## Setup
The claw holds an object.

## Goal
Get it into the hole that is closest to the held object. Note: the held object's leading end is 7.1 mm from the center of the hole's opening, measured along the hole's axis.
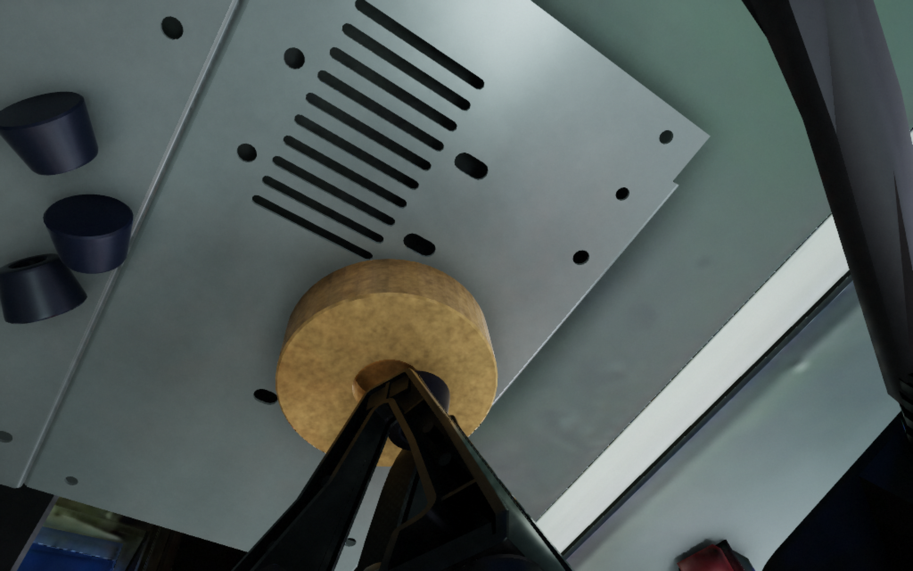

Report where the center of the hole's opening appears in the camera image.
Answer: (388, 388)

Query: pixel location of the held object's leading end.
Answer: (415, 396)

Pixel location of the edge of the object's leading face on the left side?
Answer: (379, 398)

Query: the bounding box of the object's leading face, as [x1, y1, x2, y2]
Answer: [379, 369, 450, 422]

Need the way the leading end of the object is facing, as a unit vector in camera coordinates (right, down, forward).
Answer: [-0.08, -0.52, 0.85]

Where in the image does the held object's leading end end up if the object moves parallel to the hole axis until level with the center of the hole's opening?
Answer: (414, 379)

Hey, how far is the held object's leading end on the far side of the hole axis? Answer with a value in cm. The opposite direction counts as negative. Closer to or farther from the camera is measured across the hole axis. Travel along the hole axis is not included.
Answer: -0.3

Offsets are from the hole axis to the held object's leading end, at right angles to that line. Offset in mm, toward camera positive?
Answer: 3 mm

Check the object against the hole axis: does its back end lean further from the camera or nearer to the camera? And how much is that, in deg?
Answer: Further, 1°
